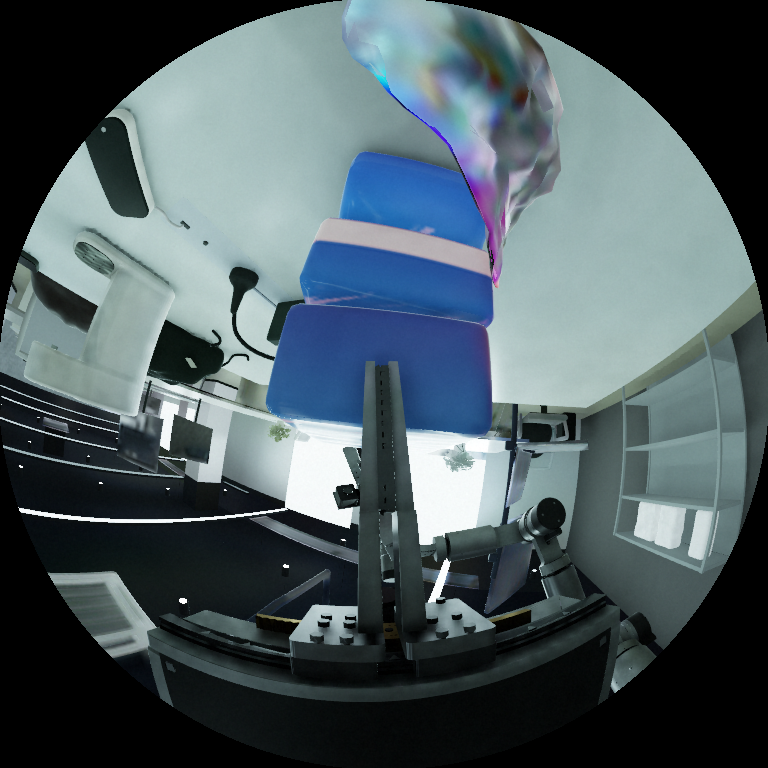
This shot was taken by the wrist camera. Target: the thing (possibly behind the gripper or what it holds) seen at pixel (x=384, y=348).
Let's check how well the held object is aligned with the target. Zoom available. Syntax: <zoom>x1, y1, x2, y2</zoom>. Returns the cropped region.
<zoom>150, 120, 550, 520</zoom>
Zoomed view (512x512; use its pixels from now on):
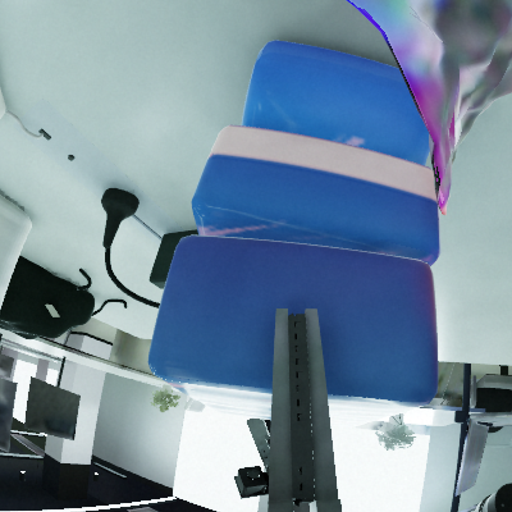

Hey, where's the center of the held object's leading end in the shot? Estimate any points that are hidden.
(298, 310)

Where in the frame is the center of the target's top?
(300, 292)

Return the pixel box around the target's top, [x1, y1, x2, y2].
[199, 216, 432, 334]

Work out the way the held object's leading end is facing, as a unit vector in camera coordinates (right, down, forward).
[0.09, -0.95, 0.31]

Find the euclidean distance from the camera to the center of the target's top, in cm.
19.1 cm

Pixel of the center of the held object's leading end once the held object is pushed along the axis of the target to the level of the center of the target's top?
(301, 292)

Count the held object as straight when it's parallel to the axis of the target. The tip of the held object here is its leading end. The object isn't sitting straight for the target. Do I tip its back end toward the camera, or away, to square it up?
Away

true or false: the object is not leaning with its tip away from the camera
false

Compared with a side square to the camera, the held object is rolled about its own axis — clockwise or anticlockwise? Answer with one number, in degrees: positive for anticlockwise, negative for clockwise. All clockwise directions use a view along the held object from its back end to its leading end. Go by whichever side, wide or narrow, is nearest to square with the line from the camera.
0

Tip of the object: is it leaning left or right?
Left.

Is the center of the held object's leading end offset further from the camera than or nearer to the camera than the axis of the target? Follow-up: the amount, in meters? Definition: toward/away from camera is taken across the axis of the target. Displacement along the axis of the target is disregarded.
0.0006 m nearer
